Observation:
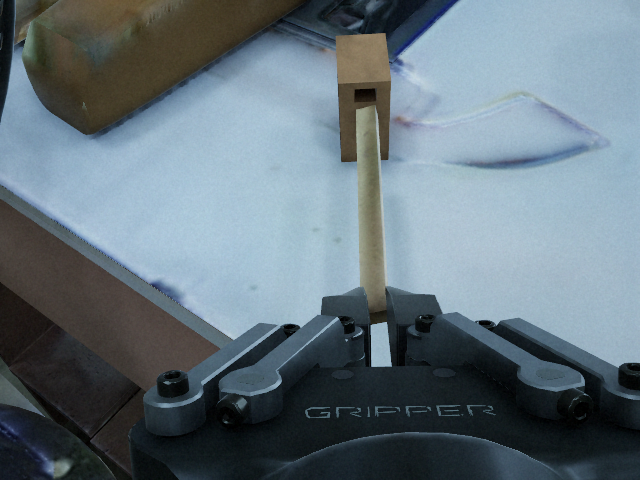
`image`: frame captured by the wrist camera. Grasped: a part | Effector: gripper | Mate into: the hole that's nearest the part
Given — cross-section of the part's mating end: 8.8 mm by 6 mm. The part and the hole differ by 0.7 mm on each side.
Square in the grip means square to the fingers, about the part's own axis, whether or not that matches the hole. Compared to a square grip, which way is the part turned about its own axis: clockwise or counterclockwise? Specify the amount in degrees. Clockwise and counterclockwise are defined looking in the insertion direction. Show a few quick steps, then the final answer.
Across its leading end, its midline runs from (357, 115) to (376, 110)
Square in the fingers, that would run from (356, 112) to (376, 112)
So it's rolled about 15° counterclockwise
Final answer: Counterclockwise, 15°
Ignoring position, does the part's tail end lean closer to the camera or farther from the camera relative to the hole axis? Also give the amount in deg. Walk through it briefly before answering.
If it were straight, the part would be seen about 41° from end-on
It's seen about 36° from end-on
Its tail end leans 41 - 36 = 5° closer to the camera, so its leading end points farther from the camera
Final answer: Closer, 5°
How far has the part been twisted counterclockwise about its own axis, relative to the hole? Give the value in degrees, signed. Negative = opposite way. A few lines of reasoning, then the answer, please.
Across its leading end, its midline runs from (357, 115) to (376, 110)
Matched to the hole, that would run from (356, 113) to (377, 112)
So it's rolled about 15° counterclockwise
Final answer: 15
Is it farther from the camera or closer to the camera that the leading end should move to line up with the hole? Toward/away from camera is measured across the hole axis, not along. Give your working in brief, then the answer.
Leading end at (366, 112), hole at (365, 95)
Gap along the axis ≈ 14.4 mm
Pushed straight in, it lands at (365, 91)
Its miss has a component of 4.1 px closer to the camera
Scale that way ≈ 1.76 px/mm
Offset = 4.1 / 1.76 = 2.3 mm
Final answer: Farther
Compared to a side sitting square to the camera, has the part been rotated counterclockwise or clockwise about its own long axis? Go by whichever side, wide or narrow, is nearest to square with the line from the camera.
Counterclockwise
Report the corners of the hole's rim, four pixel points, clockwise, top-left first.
(354, 89), (377, 88), (376, 101), (354, 102)
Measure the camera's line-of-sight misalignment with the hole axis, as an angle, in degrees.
40°
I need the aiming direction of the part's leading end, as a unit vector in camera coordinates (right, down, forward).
[0.02, -0.72, 0.69]
